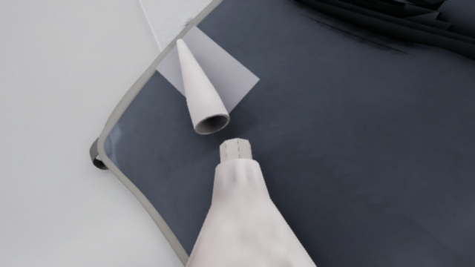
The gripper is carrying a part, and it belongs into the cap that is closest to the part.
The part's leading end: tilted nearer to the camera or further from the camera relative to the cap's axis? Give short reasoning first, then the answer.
If it were straight, the part would be seen about 70° from end-on
It's seen about 64° from end-on
Its rear end leans 70 - 64 = 6° nearer to the camera, so its leading end points further from the camera
So: further
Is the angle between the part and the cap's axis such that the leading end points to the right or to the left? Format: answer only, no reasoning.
right
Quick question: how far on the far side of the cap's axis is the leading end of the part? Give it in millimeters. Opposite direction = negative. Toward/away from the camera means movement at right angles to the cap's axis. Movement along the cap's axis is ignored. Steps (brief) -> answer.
Leading end at [235, 145], cap at [212, 124]
Gap along the axis ≈ 13.8 mm
Pushed straight in, it lands at [222, 116]
Its miss has a component of 4.2 px nearer to the camera
Scale that way ≈ 1.12 px/mm
Offset = 4.2 / 1.12 = 3.8 mm
So: -3.8
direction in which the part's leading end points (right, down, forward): [-0.10, -0.87, 0.49]
